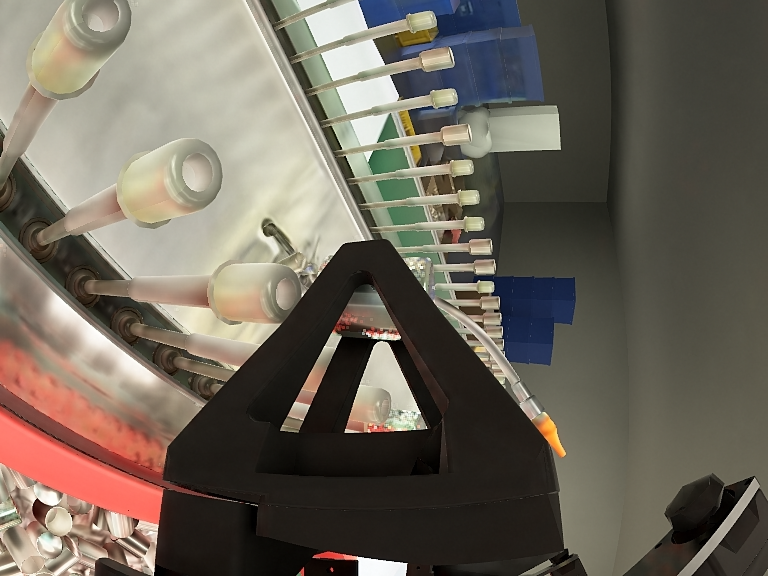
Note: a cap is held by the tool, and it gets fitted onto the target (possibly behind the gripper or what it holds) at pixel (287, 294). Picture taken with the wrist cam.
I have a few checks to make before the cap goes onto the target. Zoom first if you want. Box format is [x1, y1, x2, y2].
[220, 180, 480, 440]
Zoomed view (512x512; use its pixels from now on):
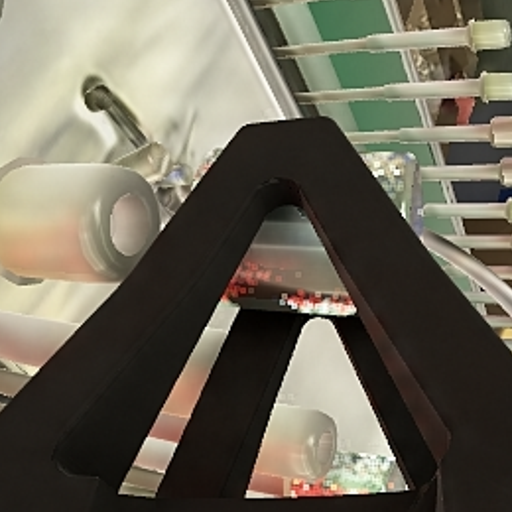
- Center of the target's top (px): (132, 225)
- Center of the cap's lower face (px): (216, 227)
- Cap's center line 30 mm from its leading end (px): (401, 235)
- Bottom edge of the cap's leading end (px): (213, 305)
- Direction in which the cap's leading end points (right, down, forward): [-0.98, -0.04, 0.20]
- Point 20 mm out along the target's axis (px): (233, 230)
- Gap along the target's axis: 13.3 mm
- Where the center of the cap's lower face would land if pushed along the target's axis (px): (153, 224)
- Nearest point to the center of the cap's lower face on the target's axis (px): (197, 228)
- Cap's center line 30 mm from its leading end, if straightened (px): (390, 235)
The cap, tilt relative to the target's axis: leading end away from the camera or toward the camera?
Toward
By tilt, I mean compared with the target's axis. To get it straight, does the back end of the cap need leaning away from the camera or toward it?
Toward the camera
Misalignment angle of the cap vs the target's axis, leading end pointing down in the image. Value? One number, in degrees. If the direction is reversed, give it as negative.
0
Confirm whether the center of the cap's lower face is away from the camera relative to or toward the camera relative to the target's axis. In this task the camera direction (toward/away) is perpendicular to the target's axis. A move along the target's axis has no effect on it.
Away
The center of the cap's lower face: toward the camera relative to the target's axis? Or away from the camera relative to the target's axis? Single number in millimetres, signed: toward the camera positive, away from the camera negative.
-5.5
